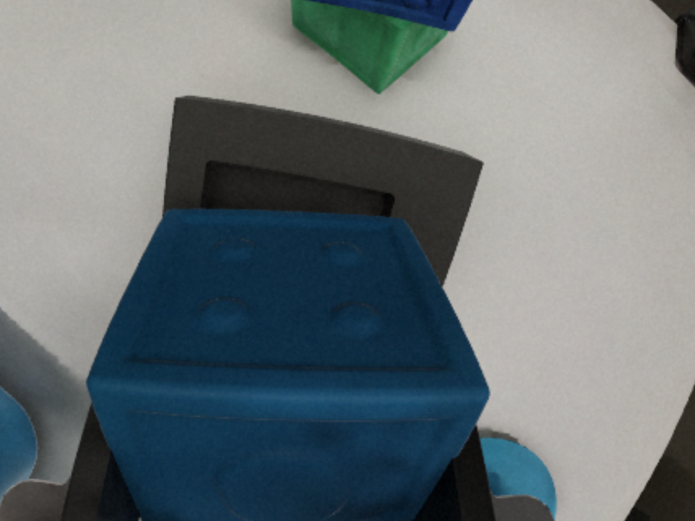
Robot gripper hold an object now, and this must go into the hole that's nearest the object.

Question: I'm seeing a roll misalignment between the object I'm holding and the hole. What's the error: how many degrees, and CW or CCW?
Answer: 8° CCW

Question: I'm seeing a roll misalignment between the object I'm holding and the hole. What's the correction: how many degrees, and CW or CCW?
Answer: 8° CW

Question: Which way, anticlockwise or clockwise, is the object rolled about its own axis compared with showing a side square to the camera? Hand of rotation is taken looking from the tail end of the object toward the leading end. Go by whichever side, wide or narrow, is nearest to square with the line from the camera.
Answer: Clockwise

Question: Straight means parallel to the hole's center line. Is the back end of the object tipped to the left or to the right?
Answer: right

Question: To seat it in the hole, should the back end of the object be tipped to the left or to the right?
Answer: left

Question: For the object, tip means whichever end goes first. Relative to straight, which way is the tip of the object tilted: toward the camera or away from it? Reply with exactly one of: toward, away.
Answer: toward

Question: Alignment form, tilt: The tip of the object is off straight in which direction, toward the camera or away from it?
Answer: The tip is off straight by 8° toward the camera.
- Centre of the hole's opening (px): (284, 262)
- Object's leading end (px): (280, 306)
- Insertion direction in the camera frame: [0.05, -0.46, 0.88]
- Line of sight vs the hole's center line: 24 degrees
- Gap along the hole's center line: 27 mm
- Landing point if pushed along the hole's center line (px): (283, 263)
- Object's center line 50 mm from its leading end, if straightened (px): (272, 458)
